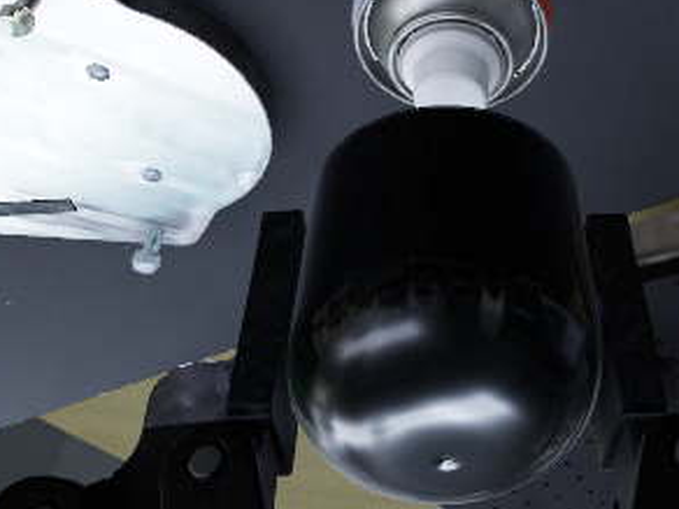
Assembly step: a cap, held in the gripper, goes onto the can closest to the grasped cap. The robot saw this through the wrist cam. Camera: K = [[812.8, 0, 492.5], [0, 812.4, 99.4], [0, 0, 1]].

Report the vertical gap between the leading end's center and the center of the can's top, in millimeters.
38 mm
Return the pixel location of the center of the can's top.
(450, 102)
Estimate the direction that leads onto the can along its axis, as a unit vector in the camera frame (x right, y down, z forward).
[-0.02, -0.67, 0.74]
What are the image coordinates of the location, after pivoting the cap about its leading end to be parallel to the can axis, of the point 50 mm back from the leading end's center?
(439, 465)
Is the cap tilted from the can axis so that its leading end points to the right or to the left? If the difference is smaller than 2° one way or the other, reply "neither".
neither
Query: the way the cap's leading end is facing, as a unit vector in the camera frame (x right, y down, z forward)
[-0.05, -0.59, 0.81]
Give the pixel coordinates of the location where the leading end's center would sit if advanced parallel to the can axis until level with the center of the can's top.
(449, 85)
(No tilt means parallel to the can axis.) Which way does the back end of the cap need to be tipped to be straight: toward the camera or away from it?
The back end needs to be tipped away from the camera.
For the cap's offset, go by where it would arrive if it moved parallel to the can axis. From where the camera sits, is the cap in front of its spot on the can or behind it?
in front
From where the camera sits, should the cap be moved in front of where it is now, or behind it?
behind
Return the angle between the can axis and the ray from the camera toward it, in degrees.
43°
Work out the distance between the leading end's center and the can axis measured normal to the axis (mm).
6 mm
